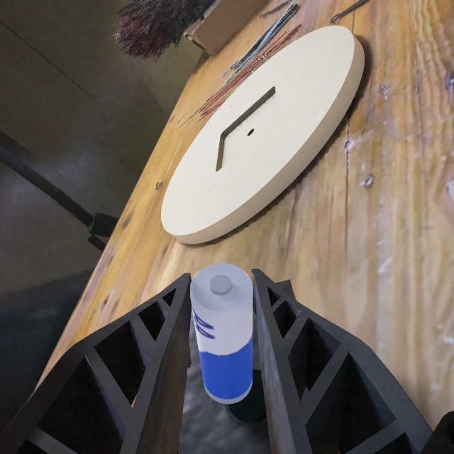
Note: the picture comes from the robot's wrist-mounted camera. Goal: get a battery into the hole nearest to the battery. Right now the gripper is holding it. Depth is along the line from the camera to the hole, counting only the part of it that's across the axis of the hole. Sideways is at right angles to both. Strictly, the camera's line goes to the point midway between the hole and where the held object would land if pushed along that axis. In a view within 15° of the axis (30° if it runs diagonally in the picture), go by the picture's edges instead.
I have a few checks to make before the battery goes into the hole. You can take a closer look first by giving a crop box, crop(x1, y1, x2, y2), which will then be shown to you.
crop(120, 234, 340, 454)
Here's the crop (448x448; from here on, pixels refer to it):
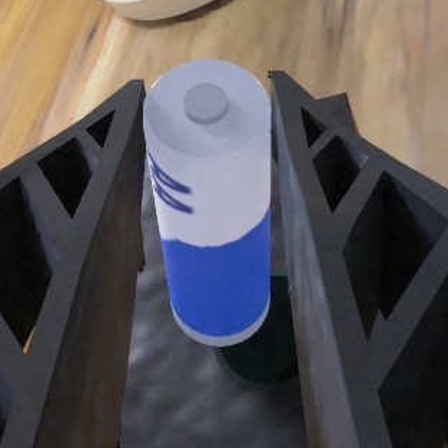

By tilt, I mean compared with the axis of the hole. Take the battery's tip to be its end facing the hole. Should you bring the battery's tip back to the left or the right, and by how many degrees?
The right, 12°

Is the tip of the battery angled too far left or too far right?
Too far left

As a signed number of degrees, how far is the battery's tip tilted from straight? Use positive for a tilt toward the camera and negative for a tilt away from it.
-8°

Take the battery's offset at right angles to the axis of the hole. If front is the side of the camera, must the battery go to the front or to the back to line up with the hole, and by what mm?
To the front, 6.8 mm.

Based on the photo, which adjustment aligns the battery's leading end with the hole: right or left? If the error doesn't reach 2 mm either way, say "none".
Right

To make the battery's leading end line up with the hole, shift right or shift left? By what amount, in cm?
Right, 0.42 cm
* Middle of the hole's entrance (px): (271, 327)
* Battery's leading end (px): (220, 301)
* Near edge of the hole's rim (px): (299, 373)
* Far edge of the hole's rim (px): (244, 285)
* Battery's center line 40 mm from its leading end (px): (209, 150)
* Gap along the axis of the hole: 0.22 cm
